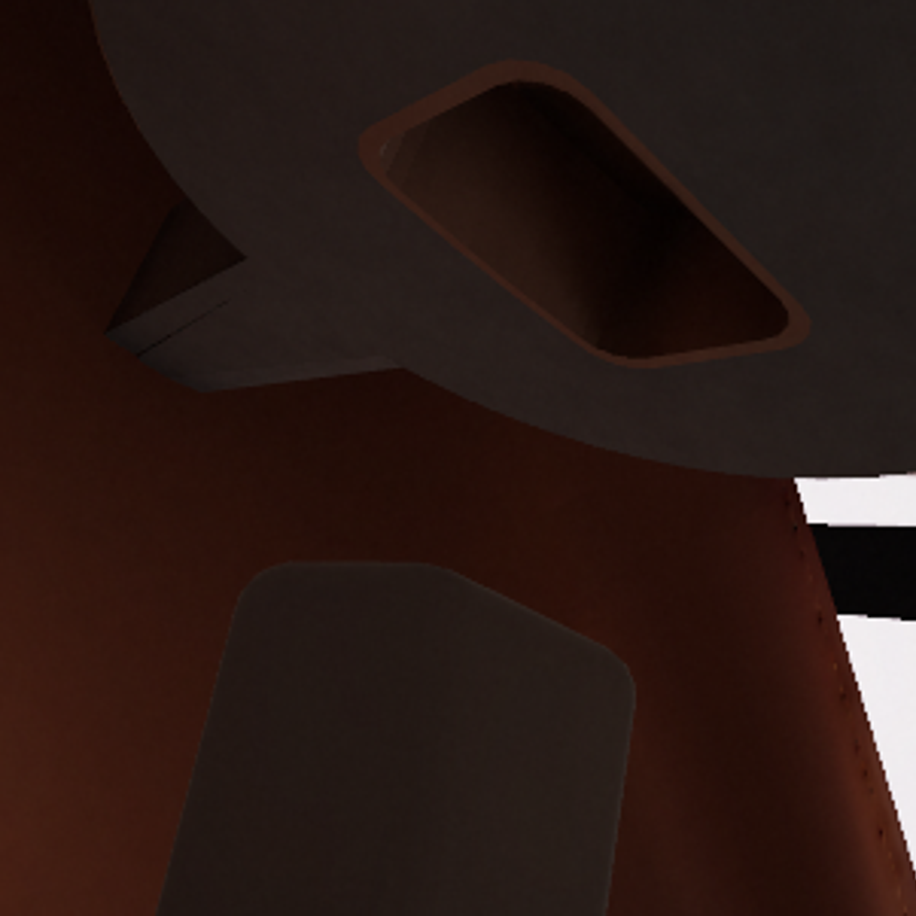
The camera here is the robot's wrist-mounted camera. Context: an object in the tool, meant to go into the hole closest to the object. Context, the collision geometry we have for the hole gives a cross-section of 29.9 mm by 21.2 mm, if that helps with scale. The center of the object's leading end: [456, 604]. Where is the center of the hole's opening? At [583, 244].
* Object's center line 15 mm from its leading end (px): [415, 818]
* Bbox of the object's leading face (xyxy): [244, 549, 644, 653]
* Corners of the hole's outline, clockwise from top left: [354, 156], [543, 62], [812, 332], [609, 364]
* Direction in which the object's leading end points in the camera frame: [0.18, -0.94, 0.30]
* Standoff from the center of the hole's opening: 28 mm
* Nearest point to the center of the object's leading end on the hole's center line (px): [452, 584]
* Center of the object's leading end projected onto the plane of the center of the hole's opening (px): [577, 285]
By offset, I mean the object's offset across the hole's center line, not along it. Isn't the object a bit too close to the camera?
No
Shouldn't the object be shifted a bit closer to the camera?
Yes
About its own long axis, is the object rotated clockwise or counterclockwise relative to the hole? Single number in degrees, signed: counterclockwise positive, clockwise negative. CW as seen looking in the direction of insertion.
-13
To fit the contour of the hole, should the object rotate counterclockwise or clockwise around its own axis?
Counterclockwise
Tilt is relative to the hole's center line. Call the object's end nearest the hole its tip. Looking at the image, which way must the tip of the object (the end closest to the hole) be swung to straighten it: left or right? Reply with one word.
right
